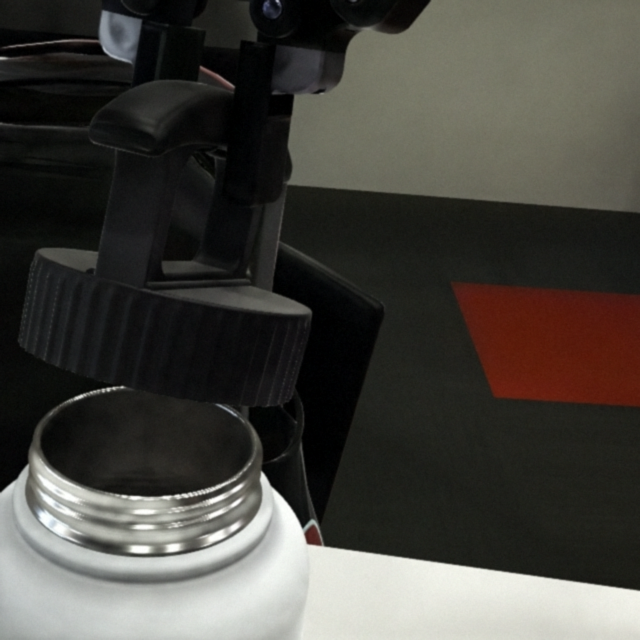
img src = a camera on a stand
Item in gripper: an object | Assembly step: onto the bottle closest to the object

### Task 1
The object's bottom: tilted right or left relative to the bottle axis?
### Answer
left

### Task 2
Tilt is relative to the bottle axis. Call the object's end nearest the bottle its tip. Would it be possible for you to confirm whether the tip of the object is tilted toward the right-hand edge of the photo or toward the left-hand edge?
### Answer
It is tilted toward the left-hand edge.

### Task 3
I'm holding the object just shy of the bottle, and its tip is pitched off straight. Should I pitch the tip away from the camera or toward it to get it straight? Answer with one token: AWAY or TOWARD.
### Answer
AWAY

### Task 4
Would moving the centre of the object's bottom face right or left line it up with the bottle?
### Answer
left

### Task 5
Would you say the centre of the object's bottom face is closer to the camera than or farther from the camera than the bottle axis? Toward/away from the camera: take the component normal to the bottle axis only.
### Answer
closer

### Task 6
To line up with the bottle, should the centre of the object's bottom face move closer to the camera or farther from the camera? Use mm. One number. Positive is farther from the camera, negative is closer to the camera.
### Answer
2

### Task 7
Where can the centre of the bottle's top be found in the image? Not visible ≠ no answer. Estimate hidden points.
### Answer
[147, 436]

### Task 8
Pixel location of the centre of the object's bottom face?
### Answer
[157, 367]

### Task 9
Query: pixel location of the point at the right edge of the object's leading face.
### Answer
[290, 395]

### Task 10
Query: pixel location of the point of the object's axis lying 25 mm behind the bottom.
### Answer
[179, 269]

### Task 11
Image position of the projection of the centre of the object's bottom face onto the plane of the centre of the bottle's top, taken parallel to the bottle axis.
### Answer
[153, 441]

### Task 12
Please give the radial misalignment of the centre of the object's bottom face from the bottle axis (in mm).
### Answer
3
